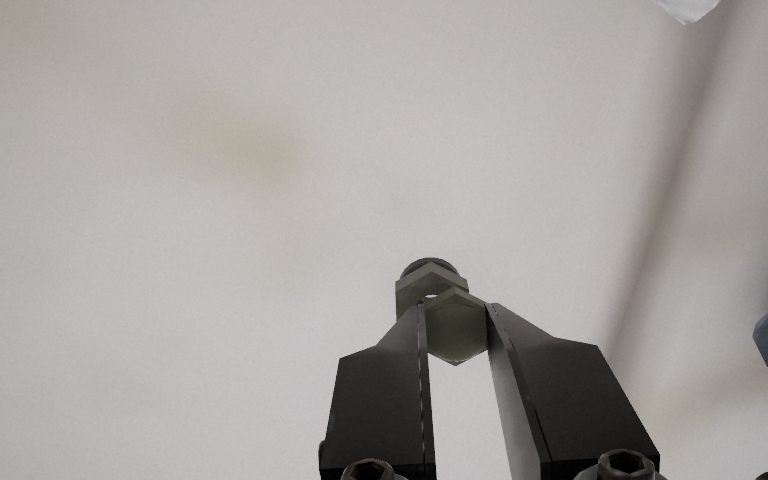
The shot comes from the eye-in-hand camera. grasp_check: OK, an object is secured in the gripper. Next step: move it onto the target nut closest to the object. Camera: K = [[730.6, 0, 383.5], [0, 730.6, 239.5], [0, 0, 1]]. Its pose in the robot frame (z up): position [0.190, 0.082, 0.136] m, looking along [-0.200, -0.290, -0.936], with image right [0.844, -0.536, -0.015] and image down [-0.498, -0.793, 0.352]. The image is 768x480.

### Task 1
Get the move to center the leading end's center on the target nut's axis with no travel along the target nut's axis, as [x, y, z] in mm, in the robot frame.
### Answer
[-2.8, 2.9, 0.0]
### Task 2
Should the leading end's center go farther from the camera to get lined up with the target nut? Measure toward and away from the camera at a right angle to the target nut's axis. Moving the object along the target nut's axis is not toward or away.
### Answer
No
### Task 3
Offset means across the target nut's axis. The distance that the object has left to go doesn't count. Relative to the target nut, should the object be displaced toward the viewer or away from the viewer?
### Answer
Toward the viewer
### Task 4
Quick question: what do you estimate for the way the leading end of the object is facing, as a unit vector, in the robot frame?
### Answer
[0.00, -0.01, -1.00]
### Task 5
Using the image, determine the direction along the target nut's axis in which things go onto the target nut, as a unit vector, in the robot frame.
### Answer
[0.00, 0.00, -1.00]
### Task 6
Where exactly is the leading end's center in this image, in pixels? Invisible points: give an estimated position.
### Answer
(454, 320)
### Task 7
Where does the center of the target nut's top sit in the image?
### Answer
(432, 311)
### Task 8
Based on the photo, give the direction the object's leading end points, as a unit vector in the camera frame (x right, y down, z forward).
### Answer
[0.02, -0.35, 0.94]
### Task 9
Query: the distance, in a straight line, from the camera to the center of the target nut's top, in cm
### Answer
14.0 cm
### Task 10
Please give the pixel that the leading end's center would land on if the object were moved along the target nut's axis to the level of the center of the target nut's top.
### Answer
(453, 316)
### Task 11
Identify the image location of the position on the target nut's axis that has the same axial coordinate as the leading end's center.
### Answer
(433, 316)
